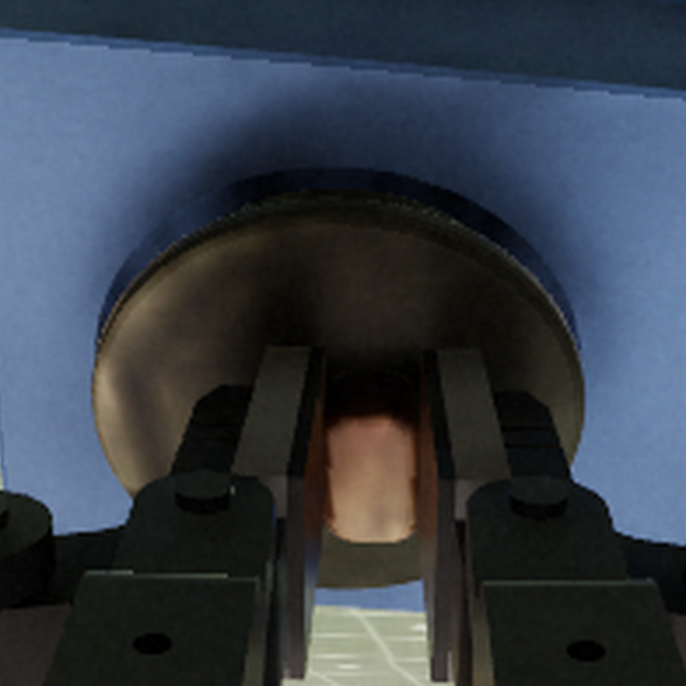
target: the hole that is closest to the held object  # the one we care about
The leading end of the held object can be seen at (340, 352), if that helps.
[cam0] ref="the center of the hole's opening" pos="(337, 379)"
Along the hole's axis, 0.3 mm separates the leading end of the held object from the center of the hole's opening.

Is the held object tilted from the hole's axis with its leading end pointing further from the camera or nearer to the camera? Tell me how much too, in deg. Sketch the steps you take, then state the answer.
If it were straight, the held object would be seen about 37° from end-on
It's seen about 37° from end-on
Its rear end leans 37 - 37 = 0°
Final answer: 0 degrees

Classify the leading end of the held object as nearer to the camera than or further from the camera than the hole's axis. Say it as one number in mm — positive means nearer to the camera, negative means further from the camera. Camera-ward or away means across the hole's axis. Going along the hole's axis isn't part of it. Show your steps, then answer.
Leading end at (340, 352), hole at (337, 379)
Gap along the axis ≈ 0.3 mm
Pushed straight in, it lands at (340, 351)
Its miss has a component of 28.8 px nearer to the camera
Scale that way ≈ 6.15 px/mm
Offset = 28.8 / 6.15 = 4.7 mm
Final answer: 4.7
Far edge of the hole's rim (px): (328, 550)
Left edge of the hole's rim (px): (95, 364)
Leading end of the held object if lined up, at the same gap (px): (337, 381)
